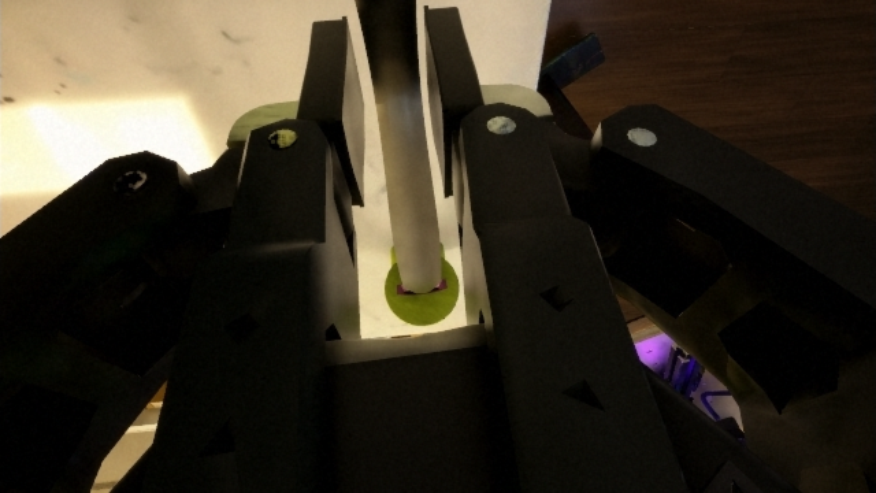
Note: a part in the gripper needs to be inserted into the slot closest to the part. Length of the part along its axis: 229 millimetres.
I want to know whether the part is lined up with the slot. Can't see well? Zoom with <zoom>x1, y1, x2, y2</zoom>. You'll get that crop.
<zoom>330, 200, 520, 390</zoom>
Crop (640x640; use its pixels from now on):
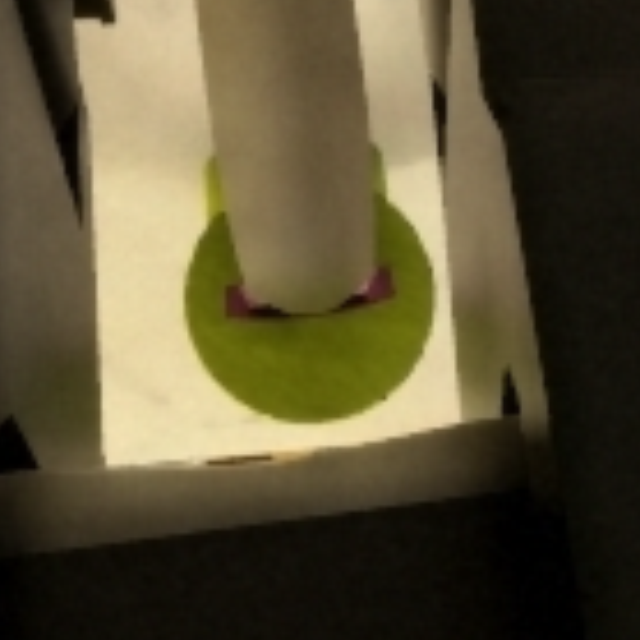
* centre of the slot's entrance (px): (310, 296)
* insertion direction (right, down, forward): [-0.04, 0.19, 0.98]
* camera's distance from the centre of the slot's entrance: 18.2 cm
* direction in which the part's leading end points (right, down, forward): [0.04, 0.60, 0.80]
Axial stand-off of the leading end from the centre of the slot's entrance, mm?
Can't tell exactly from nearly end-on: about 0 to 12 mm. A look from the side would help.
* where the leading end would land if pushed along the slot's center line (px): (312, 308)
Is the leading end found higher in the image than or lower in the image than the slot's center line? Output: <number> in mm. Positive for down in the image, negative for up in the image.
1.6
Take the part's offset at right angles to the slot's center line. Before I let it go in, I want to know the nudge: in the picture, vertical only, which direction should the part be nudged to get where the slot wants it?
Up
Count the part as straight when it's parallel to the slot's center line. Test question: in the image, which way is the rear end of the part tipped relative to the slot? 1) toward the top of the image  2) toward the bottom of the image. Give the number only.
1
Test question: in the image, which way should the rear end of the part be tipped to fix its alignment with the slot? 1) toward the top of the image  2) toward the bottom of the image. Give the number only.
2
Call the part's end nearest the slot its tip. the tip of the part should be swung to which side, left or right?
left
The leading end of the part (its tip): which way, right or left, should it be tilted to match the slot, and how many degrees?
Left, 4°
